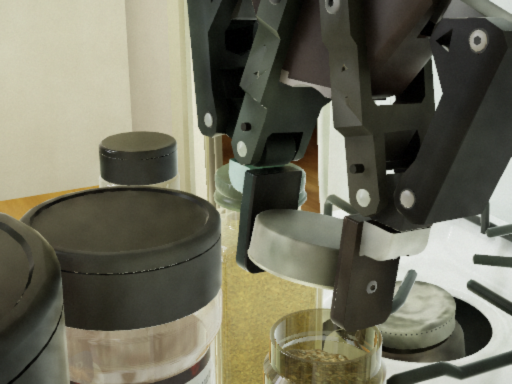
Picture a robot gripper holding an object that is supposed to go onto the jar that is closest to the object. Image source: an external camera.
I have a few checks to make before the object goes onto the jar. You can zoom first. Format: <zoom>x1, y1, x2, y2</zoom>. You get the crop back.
<zoom>140, 144, 380, 384</zoom>
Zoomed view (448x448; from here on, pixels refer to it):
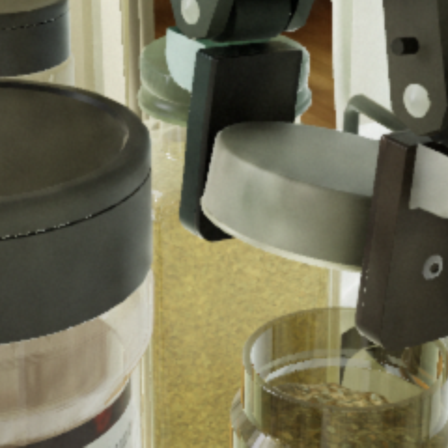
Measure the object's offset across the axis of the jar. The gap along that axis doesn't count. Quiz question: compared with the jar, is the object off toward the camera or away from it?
Away from it
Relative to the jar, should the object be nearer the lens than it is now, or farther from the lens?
Nearer
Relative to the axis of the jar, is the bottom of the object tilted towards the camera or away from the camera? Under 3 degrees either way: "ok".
towards
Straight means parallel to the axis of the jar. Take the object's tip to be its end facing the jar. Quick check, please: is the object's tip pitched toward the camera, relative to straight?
Yes
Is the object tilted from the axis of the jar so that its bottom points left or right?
left
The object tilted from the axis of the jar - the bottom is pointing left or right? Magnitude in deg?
left, 10 degrees
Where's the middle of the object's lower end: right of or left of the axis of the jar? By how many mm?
left, 5.1 mm
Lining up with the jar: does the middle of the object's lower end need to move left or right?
right
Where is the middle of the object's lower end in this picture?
(322, 228)
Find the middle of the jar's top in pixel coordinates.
(346, 355)
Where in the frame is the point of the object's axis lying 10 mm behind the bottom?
(333, 176)
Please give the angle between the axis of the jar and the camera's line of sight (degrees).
61 degrees
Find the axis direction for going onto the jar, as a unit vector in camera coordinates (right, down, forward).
[0.00, 0.94, 0.34]
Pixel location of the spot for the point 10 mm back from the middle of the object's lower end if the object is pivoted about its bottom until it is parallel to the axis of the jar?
(323, 177)
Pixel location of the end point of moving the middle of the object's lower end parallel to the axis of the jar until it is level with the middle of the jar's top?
(319, 350)
